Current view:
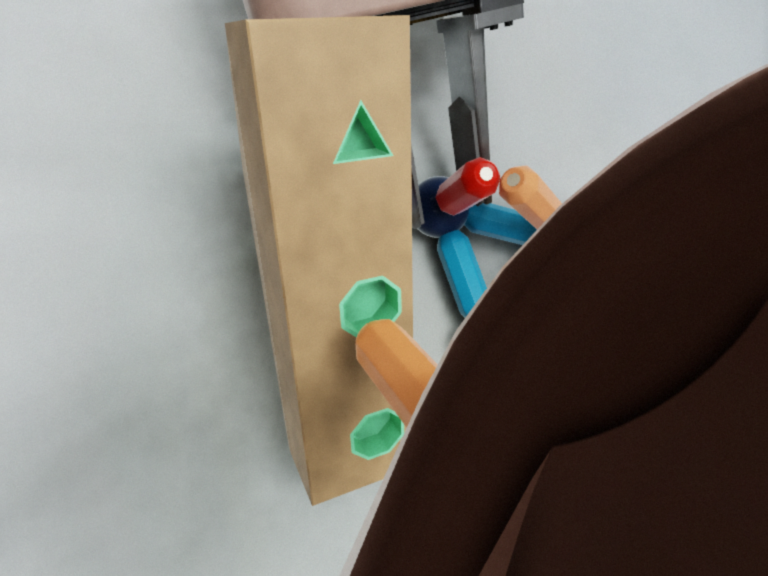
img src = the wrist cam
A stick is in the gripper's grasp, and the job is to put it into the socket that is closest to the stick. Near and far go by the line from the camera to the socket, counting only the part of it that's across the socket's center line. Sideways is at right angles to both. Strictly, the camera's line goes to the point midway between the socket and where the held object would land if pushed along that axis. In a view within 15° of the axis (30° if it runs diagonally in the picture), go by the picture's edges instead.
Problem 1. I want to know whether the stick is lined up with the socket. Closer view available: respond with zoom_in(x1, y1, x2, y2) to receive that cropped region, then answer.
zoom_in(250, 260, 450, 460)
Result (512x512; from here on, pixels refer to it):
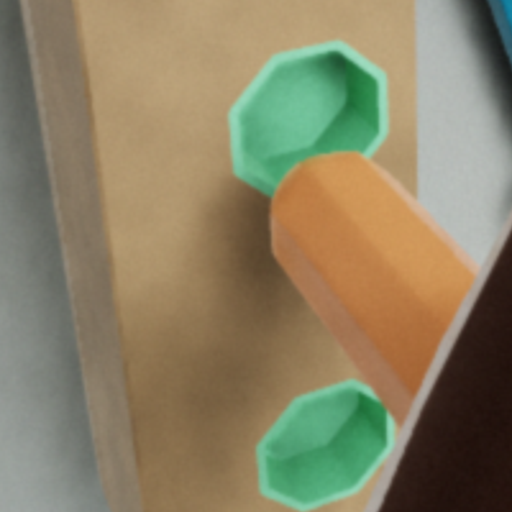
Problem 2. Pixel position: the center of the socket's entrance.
(311, 123)
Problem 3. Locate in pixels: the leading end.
(313, 191)
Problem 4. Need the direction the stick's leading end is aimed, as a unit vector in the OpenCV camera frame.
[-0.42, -0.40, 0.82]
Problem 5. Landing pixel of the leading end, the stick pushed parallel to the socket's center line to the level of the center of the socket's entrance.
(271, 141)
